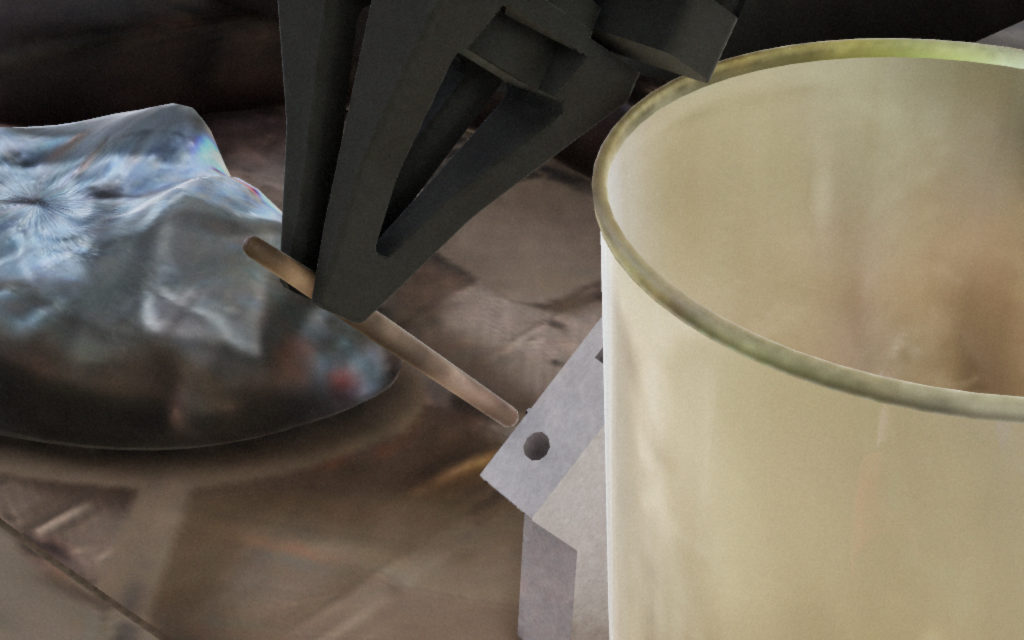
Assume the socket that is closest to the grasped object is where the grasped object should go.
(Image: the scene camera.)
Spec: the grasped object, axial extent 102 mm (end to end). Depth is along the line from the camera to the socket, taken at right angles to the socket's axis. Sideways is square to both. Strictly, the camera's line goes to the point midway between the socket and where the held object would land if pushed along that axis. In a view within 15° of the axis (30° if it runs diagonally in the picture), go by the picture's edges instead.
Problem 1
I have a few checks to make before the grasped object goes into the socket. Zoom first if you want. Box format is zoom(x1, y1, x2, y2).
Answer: zoom(460, 360, 600, 500)
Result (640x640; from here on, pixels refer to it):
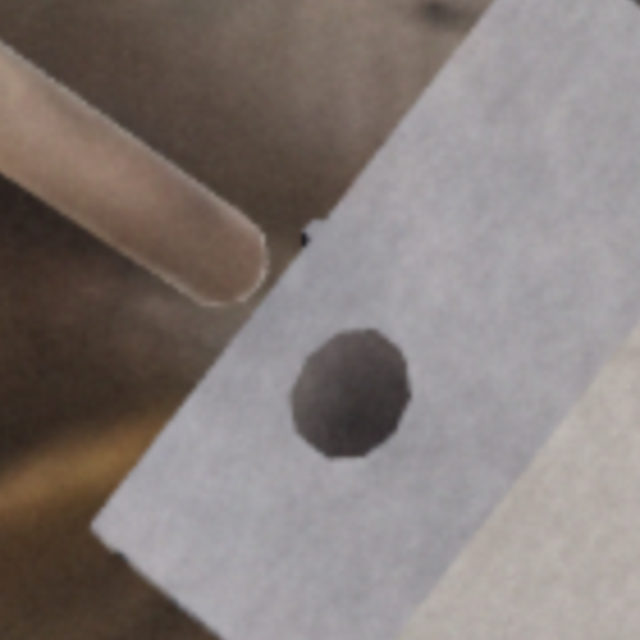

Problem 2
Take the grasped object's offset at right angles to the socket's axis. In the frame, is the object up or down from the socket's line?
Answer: It's up from the line in the frame.

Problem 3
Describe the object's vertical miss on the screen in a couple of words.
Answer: Too far up

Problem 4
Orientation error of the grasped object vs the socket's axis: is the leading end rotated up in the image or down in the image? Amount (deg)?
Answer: 1 deg up
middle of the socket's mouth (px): (350, 395)
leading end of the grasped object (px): (244, 274)
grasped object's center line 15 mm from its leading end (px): (85, 168)
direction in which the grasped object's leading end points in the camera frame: [0.52, 0.37, 0.77]

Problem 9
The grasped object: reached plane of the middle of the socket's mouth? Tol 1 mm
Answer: no
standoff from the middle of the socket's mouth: 12.2 mm
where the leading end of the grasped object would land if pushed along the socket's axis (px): (364, 360)
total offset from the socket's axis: 1.9 mm
